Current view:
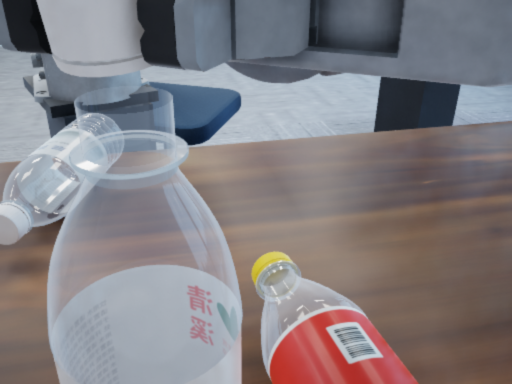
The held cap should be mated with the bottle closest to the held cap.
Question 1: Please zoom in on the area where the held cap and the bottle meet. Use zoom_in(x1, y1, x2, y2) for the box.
zoom_in(10, 0, 320, 310)
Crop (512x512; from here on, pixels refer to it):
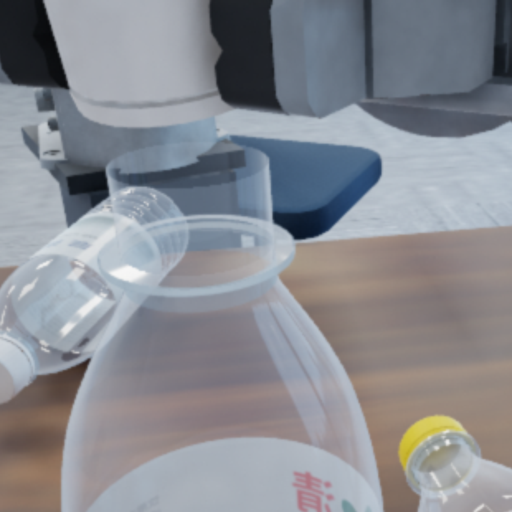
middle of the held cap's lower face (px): (177, 87)
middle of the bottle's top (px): (198, 244)
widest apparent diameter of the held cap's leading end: 202 px
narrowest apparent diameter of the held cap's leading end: 67 px
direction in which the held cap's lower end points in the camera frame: [0.07, 0.80, 0.60]
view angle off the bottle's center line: 68°
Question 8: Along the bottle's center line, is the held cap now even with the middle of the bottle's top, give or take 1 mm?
no
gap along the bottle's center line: 26.8 mm
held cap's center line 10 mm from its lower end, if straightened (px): (170, 20)
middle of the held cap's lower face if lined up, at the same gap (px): (181, 87)
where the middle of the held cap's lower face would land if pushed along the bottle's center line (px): (195, 244)
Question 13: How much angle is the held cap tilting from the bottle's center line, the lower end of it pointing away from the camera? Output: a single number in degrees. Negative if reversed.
+8
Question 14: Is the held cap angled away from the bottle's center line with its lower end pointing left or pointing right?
right
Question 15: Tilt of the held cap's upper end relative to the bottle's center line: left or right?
left
